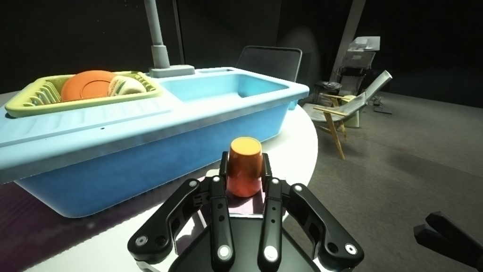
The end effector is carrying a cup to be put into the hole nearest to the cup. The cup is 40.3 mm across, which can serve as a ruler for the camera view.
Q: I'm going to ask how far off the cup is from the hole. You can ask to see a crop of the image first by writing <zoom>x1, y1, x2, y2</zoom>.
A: <zoom>180, 120, 280, 220</zoom>
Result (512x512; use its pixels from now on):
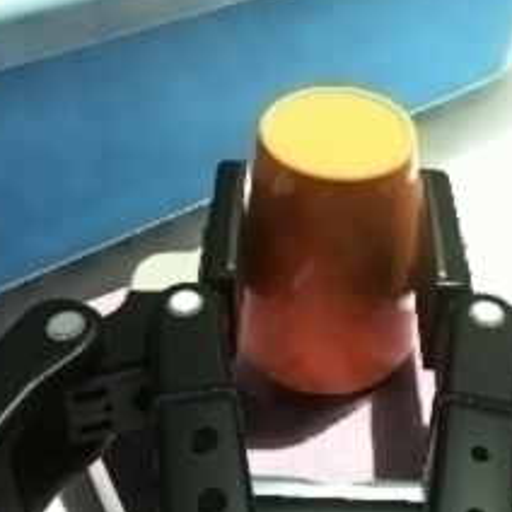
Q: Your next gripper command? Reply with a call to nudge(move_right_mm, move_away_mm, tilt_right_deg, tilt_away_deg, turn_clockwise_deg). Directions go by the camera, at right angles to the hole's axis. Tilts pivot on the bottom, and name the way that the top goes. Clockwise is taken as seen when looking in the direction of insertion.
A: nudge(-3.8, 0.1, -1, 1, 0)
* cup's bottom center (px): (324,319)
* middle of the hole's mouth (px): (307,328)
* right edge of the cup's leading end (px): (413,325)
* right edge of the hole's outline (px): (404,333)
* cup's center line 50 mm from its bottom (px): (337,140)
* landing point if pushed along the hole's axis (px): (323,329)
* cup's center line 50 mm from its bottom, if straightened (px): (334,137)
